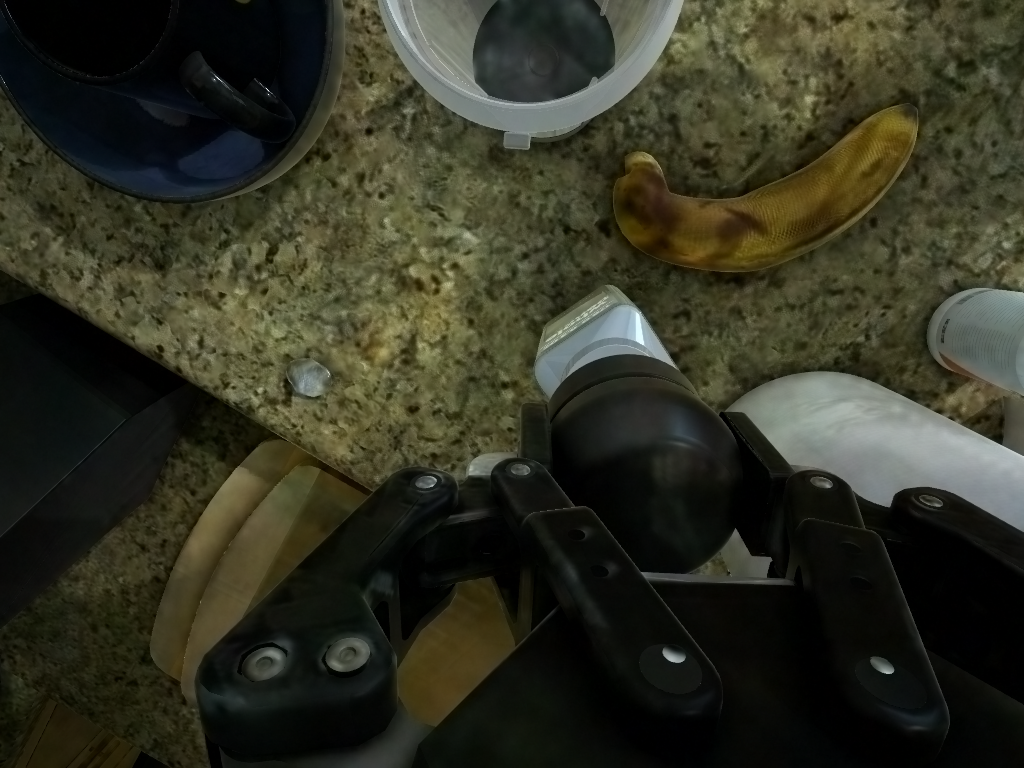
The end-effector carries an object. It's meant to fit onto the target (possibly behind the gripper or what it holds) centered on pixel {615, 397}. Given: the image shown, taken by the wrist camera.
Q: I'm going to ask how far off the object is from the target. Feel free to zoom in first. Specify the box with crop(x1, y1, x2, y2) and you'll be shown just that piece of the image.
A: crop(440, 220, 810, 590)
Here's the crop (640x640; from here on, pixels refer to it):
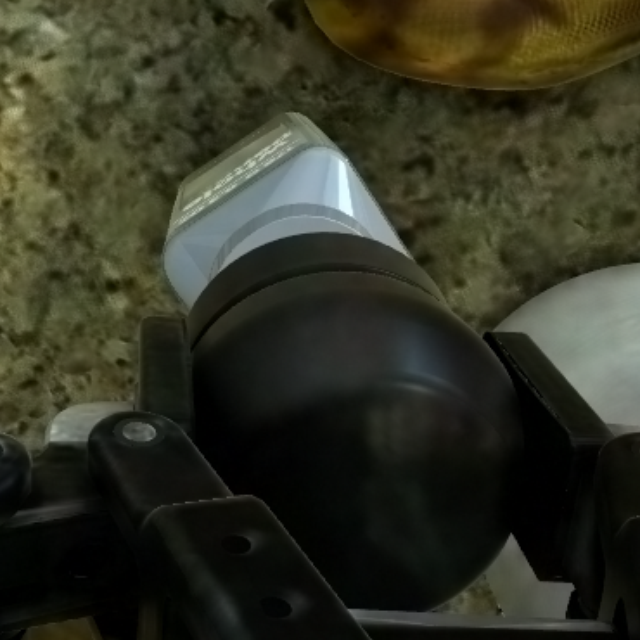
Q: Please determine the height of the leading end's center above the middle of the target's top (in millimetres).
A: 58.8 mm
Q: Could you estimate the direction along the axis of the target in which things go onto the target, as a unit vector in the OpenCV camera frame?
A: [0.09, -0.24, 0.97]
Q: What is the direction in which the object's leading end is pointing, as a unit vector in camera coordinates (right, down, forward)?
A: [0.02, -0.45, 0.89]
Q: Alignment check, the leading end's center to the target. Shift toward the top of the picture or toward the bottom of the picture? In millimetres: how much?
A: down, 6.8 mm
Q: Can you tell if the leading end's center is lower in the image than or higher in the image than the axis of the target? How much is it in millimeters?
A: higher, 6.8 mm
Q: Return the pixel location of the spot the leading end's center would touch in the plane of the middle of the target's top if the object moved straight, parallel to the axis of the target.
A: (291,277)
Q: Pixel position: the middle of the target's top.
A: (302,307)
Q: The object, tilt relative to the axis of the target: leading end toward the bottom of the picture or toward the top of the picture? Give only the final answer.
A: up
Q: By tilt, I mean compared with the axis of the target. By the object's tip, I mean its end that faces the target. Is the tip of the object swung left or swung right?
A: It's swung left.
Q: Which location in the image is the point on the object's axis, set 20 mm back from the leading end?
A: (333,423)
